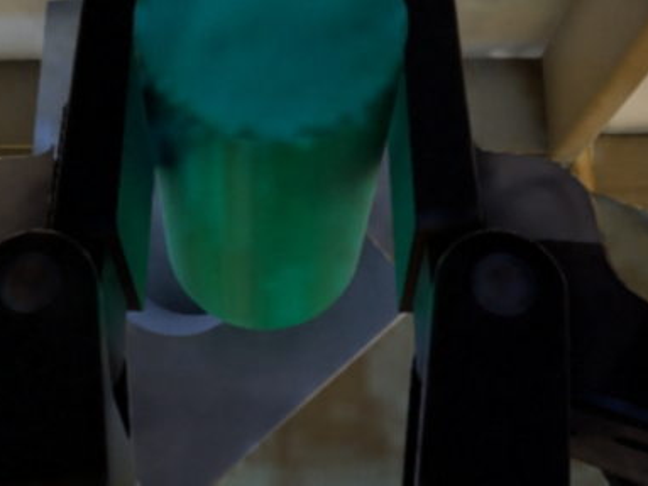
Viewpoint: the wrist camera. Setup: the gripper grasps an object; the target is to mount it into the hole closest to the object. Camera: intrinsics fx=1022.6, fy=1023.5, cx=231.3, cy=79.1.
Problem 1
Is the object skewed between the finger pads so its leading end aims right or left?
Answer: left
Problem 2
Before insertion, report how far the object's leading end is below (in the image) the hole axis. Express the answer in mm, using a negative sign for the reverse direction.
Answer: -3
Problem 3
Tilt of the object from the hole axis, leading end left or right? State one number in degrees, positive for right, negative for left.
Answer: -2.4
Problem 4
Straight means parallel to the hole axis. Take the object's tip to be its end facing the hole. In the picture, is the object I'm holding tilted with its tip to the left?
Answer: Yes
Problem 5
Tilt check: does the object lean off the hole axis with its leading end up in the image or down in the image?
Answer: down
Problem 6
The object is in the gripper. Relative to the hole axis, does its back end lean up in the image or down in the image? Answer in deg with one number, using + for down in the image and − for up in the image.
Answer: -25.2
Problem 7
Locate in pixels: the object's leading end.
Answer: [263, 234]
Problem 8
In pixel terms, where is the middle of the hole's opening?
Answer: [176, 244]
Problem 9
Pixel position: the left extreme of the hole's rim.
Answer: [88, 244]
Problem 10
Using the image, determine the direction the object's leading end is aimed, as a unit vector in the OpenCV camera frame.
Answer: [0.01, 0.53, 0.85]
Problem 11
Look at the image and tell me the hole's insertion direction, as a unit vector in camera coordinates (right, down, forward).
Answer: [0.06, 0.12, 0.99]
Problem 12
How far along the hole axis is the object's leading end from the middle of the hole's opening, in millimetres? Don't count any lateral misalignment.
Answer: Unclear from nearly end-on: roughly 11 to 32 mm. A look from the side would help.
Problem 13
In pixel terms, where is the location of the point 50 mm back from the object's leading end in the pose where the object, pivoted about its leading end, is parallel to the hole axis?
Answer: [252, 248]
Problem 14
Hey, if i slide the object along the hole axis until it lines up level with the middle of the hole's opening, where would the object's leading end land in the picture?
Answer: [266, 230]
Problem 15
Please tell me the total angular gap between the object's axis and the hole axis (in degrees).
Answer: 25.4°
